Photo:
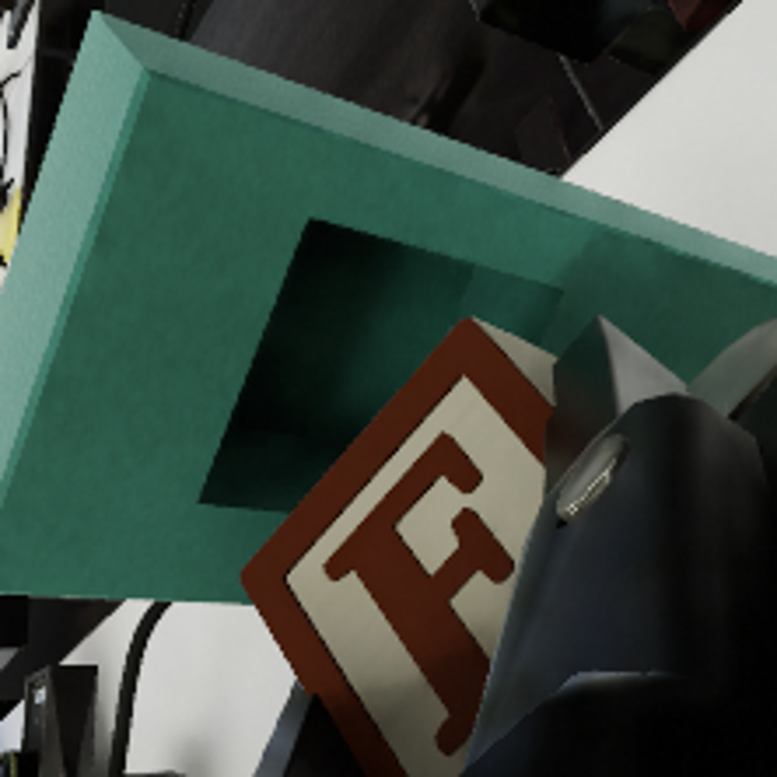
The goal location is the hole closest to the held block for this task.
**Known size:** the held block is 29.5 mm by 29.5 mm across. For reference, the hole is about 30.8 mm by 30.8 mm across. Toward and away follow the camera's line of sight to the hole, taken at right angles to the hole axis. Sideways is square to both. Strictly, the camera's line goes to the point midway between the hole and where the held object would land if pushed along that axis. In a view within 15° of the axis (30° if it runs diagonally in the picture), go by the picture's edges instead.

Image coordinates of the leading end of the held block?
[445, 469]
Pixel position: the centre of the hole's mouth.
[390, 391]
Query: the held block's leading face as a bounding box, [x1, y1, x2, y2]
[233, 310, 617, 588]
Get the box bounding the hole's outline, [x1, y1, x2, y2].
[196, 216, 565, 530]
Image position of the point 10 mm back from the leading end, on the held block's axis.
[508, 550]
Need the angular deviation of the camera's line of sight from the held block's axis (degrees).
63 degrees
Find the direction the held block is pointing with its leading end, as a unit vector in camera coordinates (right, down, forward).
[-0.59, -0.62, 0.52]
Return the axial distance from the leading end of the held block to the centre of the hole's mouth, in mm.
14.5 mm
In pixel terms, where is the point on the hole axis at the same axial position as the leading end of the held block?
[450, 464]
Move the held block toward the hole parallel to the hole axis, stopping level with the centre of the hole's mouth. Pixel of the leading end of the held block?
[386, 395]
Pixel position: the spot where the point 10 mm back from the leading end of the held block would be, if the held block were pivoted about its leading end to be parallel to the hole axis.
[495, 531]
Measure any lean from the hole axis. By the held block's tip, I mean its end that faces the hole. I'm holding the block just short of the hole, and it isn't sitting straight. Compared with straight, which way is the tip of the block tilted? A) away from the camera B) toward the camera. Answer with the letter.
B
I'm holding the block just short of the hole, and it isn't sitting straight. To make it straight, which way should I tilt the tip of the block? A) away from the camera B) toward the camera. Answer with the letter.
A
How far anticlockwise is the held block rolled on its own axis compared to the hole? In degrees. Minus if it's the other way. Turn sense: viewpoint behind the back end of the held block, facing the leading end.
-15
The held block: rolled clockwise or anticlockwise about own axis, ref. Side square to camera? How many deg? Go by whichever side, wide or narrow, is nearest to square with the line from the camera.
Anticlockwise, 20 degrees
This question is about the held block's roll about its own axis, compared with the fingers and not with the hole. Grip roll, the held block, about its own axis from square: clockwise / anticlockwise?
Clockwise
